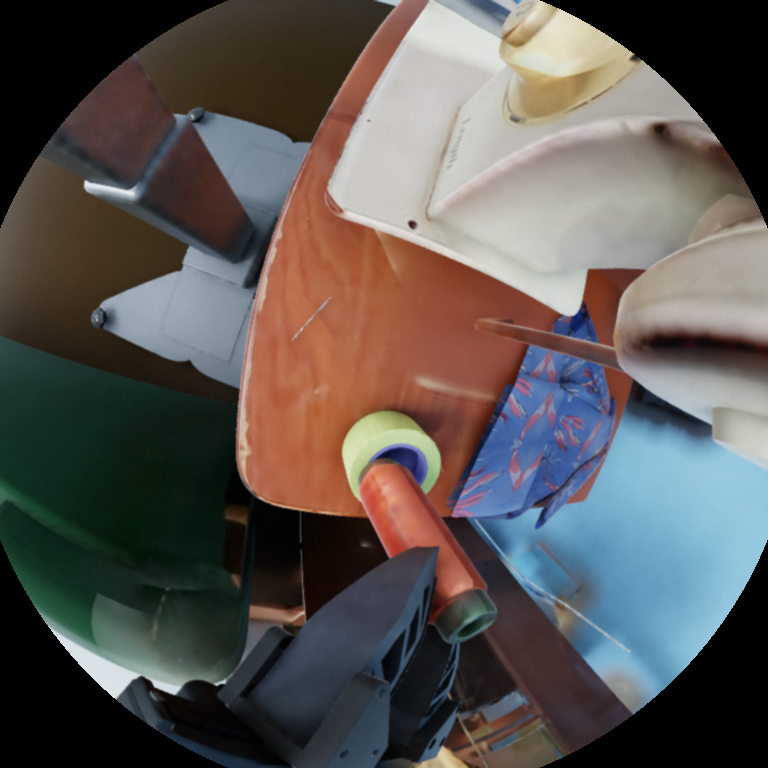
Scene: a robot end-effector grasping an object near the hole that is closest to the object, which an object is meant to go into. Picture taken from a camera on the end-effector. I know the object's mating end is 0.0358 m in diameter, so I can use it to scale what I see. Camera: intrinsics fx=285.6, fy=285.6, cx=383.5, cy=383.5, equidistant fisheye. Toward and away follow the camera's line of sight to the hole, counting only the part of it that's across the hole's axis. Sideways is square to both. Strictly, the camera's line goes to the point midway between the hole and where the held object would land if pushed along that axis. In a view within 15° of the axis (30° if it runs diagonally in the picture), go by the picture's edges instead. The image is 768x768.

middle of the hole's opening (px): [397, 473]
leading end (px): [381, 479]
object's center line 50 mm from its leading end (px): [410, 526]
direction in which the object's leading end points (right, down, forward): [-0.31, -0.21, 0.93]
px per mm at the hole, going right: 1.5
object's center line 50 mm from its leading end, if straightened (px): [405, 529]
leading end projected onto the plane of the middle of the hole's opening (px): [380, 477]
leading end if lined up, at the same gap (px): [397, 474]
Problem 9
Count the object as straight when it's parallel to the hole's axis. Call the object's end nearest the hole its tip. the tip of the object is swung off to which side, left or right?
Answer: left
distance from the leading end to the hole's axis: 11 mm
